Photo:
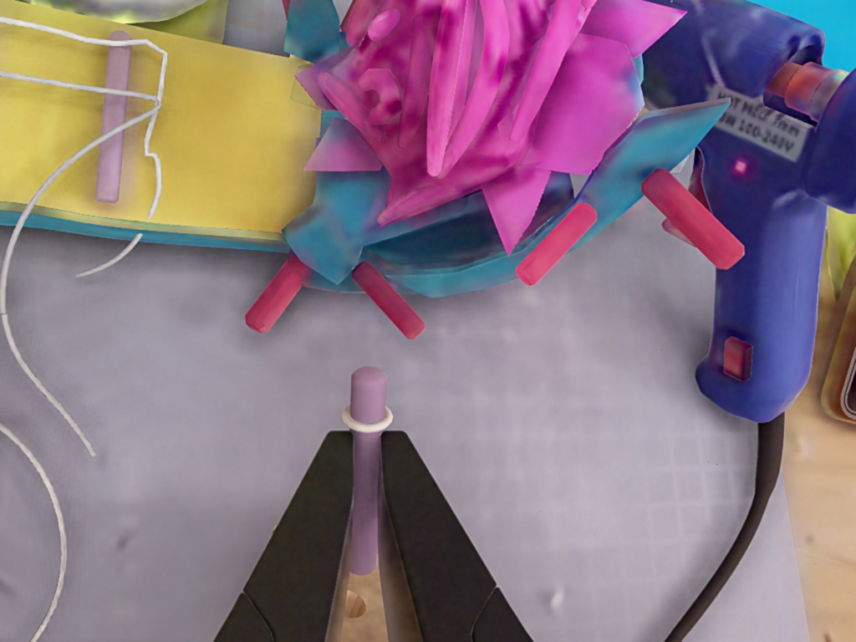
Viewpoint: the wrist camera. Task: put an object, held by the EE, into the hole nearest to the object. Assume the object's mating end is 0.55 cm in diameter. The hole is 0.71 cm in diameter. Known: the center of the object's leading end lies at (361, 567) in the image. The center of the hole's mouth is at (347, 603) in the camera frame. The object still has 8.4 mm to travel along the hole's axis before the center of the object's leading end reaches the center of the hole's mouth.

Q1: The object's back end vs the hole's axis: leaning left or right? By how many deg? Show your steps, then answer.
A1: Leading end at (361, 567)
30 mm back along its center line: (367, 426)
If it were straight, that would be at (418, 421)
The difference has a component of 45.0 px left
At about 6.14 px/mm, that's 45.0 / 6.14 = 7.3 mm
Its back end leans asin(7.3 / 30) = 14° that way, so its leading end points right
Answer: 14 degrees left
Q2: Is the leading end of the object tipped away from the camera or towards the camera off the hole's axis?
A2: away
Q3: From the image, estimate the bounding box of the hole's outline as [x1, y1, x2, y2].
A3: [328, 589, 365, 618]
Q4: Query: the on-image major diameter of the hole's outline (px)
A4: 40
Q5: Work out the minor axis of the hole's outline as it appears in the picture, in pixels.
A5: 26
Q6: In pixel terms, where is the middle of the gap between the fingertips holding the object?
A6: (360, 451)
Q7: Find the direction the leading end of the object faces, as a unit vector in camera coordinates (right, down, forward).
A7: [-0.07, 0.89, 0.44]
